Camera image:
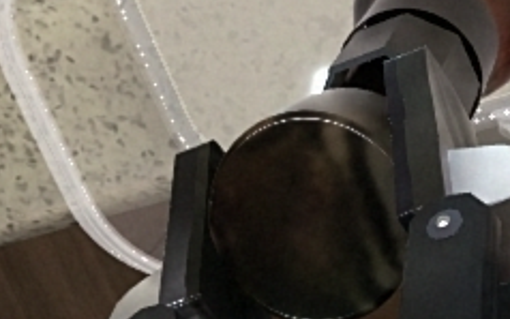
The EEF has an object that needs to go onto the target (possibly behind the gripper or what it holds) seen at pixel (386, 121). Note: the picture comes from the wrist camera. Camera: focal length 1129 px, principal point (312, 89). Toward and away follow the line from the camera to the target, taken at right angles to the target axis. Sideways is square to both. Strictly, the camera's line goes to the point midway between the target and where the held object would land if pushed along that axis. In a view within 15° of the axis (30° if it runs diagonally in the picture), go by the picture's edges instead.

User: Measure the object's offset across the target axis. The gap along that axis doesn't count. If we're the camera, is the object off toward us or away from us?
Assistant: away from us
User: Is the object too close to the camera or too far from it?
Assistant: Too far
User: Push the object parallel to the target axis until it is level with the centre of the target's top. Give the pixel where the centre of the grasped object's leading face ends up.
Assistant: (371, 146)
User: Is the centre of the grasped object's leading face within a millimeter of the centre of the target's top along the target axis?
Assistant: no
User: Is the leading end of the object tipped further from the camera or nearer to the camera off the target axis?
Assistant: further
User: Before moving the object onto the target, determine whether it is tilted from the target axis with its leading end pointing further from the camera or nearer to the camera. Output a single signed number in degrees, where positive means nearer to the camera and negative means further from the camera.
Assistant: -11
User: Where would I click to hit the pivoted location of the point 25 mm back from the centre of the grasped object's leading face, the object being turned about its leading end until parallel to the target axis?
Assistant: (311, 254)
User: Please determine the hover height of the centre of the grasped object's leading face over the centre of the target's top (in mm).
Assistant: 17.8 mm
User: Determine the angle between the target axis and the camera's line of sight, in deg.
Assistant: 25 degrees
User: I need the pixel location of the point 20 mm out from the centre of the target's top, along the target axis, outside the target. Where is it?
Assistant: (362, 165)
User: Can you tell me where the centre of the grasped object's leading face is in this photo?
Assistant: (349, 186)
